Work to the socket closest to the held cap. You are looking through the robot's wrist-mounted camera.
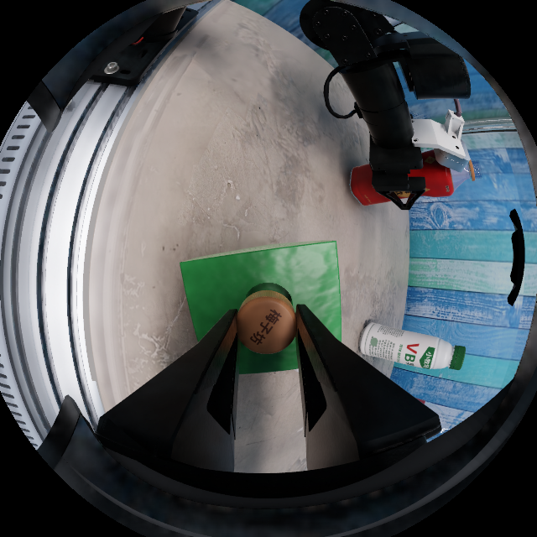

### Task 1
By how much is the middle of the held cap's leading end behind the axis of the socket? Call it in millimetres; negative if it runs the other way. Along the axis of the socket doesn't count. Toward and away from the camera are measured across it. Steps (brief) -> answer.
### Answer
Leading end at (266, 317), socket at (268, 306)
Gap along the axis ≈ 23.8 mm
Pushed straight in, it lands at (267, 303)
Its miss has a component of 3.3 px toward the viewer
Scale that way ≈ 1.46 px/mm
Offset = 3.3 / 1.46 = 2.3 mm
Answer: -2.3
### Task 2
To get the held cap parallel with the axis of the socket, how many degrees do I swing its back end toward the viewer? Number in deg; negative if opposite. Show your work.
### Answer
Leading end at (266, 317)
10 mm back along its center line: (266, 324)
If it were straight, that would be at (266, 325)
The difference has a component of 1.2 px toward the viewer
At about 1.85 px/mm, that's 1.2 / 1.85 = 0.6 mm
Its back end leans asin(0.6 / 10) = 3° that way, so its leading end points away from the viewer
Answer: -3
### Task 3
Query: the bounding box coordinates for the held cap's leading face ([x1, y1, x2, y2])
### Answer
[238, 290, 294, 342]
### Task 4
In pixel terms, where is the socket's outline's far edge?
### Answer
(266, 329)
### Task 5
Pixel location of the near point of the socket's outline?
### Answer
(269, 282)
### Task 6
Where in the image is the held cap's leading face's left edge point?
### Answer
(238, 315)
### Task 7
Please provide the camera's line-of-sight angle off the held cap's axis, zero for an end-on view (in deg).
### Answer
19
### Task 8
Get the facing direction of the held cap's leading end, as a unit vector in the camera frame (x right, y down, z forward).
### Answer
[0.01, -0.09, 1.00]
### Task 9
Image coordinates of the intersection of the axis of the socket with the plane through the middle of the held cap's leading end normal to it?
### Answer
(267, 321)
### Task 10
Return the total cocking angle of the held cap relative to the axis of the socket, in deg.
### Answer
4
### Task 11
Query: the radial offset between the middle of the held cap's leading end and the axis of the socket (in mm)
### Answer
2.3
